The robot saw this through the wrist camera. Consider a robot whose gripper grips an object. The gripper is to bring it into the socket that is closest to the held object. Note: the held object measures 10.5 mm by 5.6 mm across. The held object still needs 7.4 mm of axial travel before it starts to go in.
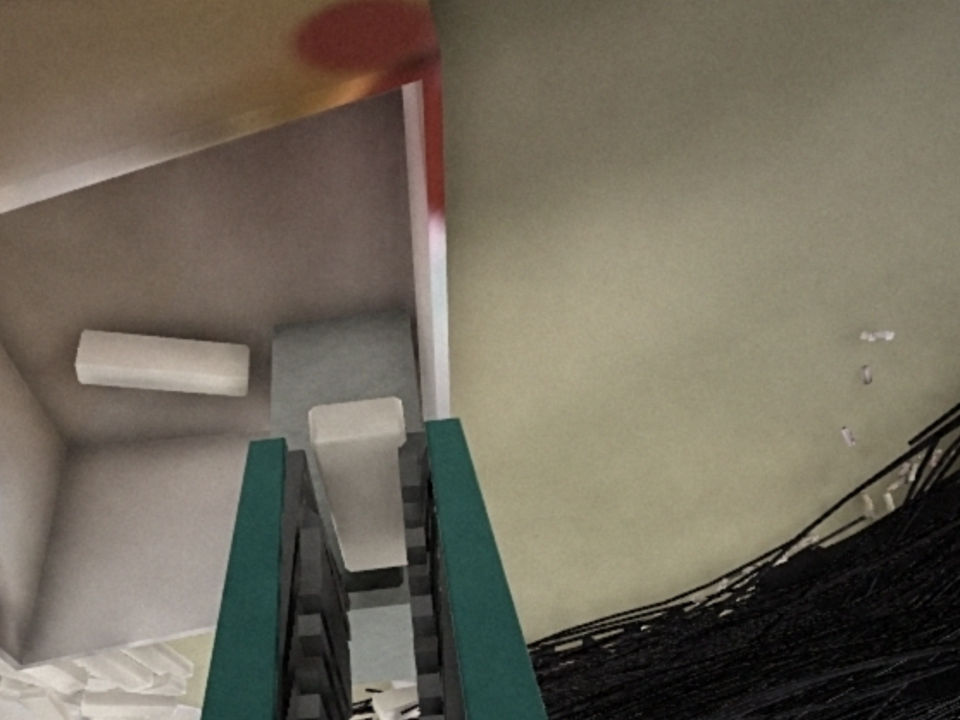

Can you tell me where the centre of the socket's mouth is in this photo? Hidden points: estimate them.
(365, 571)
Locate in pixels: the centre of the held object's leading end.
(380, 553)
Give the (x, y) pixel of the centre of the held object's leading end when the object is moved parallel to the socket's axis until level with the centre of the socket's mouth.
(386, 578)
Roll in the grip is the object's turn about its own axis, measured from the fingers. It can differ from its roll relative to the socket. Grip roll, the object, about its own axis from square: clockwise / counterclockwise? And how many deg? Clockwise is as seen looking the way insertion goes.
Counterclockwise, 1°
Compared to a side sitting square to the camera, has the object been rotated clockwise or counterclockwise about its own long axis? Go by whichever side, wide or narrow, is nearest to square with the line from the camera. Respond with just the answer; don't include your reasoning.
Clockwise
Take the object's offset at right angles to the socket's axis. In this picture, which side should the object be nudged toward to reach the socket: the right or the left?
It should be nudged toward the left.
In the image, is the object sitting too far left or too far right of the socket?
Right
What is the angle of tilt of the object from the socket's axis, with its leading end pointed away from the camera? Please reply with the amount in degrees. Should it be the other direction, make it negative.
5
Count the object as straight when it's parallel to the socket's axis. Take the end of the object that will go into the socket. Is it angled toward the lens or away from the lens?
Away from the lens
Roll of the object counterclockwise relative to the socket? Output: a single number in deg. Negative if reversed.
1
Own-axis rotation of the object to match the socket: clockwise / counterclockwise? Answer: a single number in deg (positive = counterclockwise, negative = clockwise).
-1
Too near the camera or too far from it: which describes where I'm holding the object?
Too near the camera.
